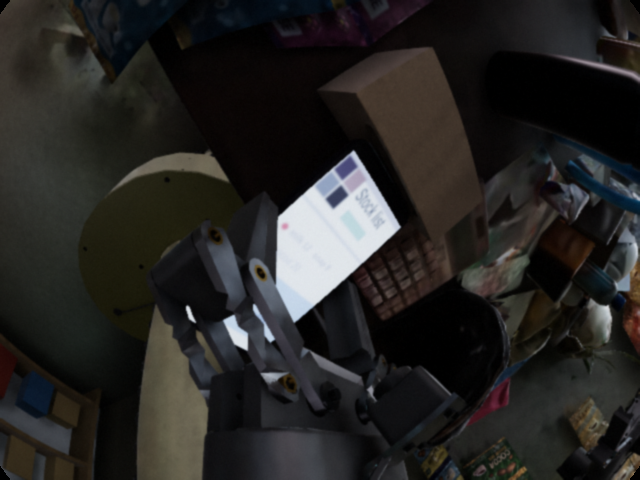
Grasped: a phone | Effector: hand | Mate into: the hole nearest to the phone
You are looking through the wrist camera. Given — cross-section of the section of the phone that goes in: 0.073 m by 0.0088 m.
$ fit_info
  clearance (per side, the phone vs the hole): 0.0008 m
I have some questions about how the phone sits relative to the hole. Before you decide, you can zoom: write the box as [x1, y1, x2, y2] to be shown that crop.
[150, 50, 510, 410]
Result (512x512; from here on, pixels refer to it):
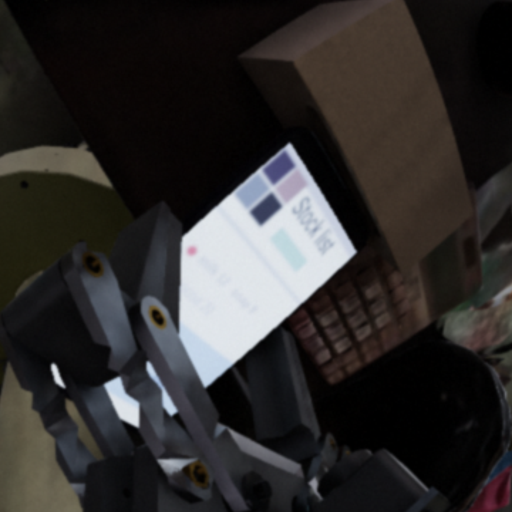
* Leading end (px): (340, 183)
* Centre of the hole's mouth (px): (348, 177)
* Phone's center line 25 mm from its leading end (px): (300, 219)
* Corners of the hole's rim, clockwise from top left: (302, 103), (314, 107), (383, 240), (371, 230)
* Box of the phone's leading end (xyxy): [303, 123, 370, 233]
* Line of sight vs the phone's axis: 71°
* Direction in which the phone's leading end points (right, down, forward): [0.74, -0.67, -0.01]
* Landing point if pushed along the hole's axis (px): (344, 180)

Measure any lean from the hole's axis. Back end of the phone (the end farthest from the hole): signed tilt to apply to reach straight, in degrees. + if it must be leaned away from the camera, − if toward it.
5°

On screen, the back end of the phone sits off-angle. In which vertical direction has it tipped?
Down

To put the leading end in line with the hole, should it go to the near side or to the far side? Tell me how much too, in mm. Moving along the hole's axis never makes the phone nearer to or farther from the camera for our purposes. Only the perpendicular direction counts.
Can't tell exactly from this view: probably between 15 mm to the near side and 4 mm to the near side. I'd look again from closer, or from another side.
